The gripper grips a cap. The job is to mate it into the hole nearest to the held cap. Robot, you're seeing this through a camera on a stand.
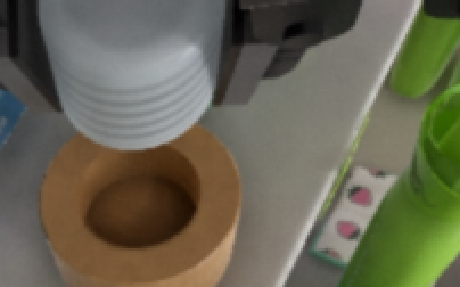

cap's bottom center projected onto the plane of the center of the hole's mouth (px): (145, 190)
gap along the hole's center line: 36.7 mm
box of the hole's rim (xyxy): [76, 141, 200, 247]
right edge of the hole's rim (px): (200, 185)
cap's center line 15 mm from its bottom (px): (130, 17)
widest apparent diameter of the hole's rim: 125 px
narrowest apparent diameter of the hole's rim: 105 px
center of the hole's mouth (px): (137, 193)
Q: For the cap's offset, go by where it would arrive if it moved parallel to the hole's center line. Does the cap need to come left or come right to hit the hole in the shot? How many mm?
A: Left, 1.9 mm
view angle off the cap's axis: 34°
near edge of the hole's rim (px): (142, 248)
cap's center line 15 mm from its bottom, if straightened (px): (130, 1)
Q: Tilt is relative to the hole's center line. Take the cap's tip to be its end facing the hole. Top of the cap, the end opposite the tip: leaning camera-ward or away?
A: Camera-ward
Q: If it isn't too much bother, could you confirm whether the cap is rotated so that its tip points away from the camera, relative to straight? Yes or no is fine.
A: Yes
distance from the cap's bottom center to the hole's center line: 2.0 mm
